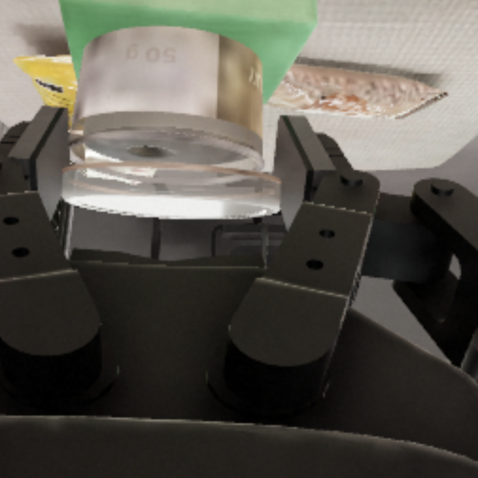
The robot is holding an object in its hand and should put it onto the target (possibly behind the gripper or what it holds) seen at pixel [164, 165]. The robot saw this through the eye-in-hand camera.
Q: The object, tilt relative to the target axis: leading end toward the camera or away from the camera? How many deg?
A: 3° toward
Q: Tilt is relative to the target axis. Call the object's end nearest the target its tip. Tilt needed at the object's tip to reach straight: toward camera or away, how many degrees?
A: Away, 3°
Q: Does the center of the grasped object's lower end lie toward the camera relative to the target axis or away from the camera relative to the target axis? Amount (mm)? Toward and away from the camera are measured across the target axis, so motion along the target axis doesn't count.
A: Can't tell exactly from this view: probably between 15.0 mm toward and 4.0 mm toward. A closer look or another angle would help.
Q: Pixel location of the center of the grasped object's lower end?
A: (172, 182)
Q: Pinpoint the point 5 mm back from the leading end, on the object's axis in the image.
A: (171, 199)
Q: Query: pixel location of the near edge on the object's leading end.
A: (175, 162)
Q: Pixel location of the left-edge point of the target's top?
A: (64, 156)
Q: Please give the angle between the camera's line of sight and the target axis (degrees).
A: 77
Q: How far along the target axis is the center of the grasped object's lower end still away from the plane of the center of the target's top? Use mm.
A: 6.0 mm
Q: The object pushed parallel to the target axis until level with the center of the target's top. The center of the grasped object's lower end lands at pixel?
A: (173, 161)
